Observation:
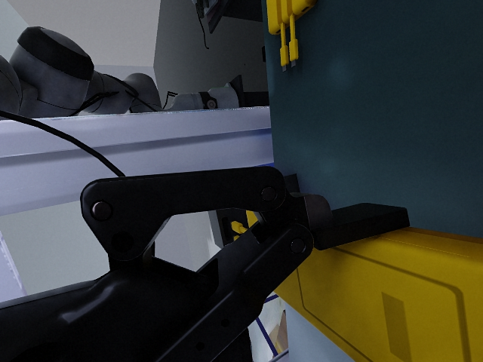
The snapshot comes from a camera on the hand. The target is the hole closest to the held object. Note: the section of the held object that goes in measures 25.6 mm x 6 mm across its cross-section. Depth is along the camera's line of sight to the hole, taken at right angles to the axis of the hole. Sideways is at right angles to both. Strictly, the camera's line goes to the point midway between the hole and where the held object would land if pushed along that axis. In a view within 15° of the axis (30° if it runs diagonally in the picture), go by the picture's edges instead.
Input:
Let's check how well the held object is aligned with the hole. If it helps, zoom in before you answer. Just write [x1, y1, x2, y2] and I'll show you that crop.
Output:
[200, 180, 300, 280]
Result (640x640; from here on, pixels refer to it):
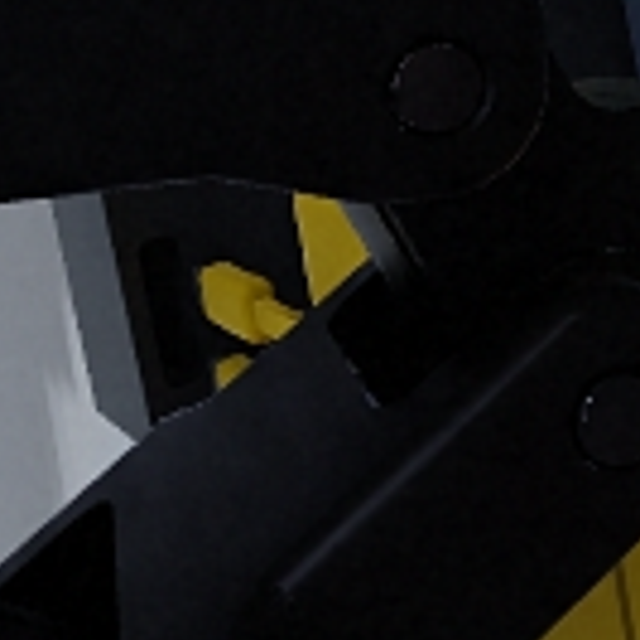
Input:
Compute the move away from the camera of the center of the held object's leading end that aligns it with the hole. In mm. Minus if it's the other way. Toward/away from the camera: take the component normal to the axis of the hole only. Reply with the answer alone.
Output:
-3
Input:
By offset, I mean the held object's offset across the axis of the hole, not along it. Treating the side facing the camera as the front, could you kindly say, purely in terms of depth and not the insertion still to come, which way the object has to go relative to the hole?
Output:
Toward the front
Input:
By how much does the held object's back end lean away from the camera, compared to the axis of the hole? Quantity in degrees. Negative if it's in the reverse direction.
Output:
1
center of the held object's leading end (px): (209, 329)
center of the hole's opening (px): (171, 311)
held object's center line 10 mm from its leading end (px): (232, 341)
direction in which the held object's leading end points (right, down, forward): [-0.42, 0.03, 0.91]
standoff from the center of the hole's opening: 12 mm
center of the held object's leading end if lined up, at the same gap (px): (195, 322)
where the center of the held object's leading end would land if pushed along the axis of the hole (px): (185, 317)
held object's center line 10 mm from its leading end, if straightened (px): (231, 339)
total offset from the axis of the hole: 3 mm
